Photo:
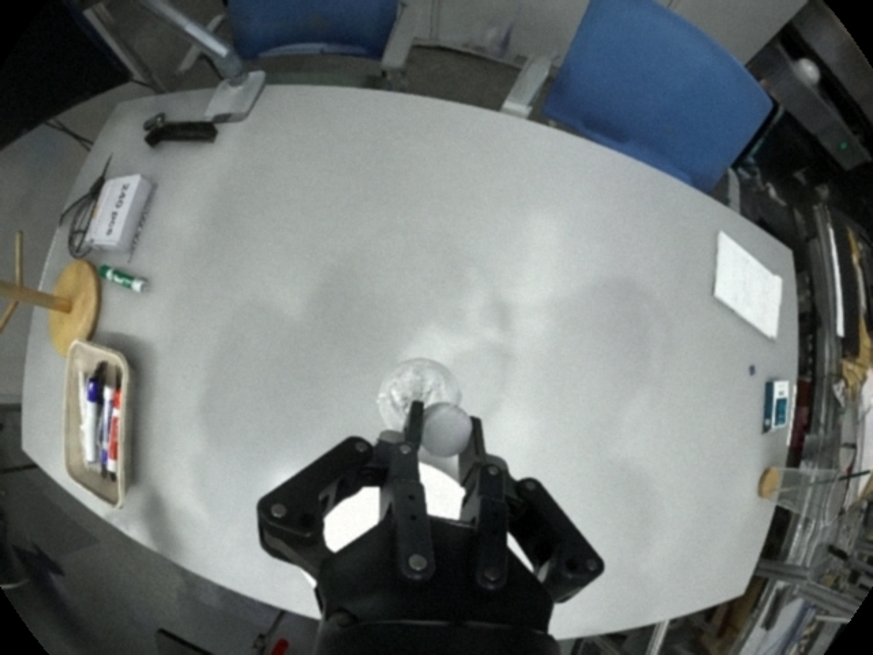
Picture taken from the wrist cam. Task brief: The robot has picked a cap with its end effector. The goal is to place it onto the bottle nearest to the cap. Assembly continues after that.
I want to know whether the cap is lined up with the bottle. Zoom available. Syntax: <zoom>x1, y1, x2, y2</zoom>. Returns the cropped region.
<zoom>370, 320, 510, 460</zoom>
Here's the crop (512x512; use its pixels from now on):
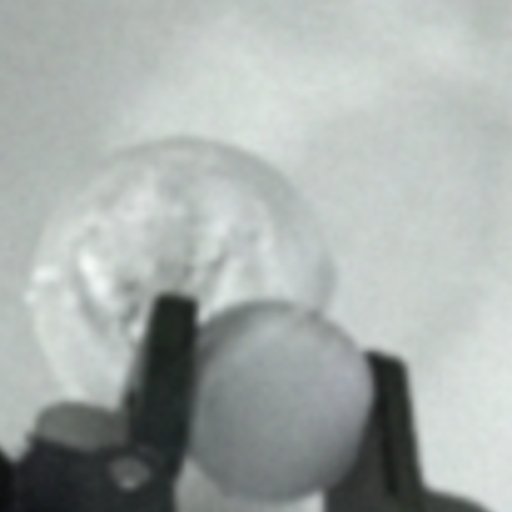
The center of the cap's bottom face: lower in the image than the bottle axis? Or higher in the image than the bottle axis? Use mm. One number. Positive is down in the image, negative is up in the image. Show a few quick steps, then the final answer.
Leading end at (263, 394), bottle at (194, 318)
Gap along the axis ≈ 7.4 mm
Pushed straight on, it lands at (259, 386)
Its miss has a component of 68.9 px down in the image
Scale that way ≈ 6.3 px/mm
Offset = 68.9 / 6.3 = 10.9 mm
Final answer: +10.9
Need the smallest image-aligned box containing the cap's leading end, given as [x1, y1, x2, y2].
[167, 297, 358, 488]
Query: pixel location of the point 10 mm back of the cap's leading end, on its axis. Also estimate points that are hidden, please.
(274, 405)
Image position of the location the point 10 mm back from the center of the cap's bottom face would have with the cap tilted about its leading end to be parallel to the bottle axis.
(269, 404)
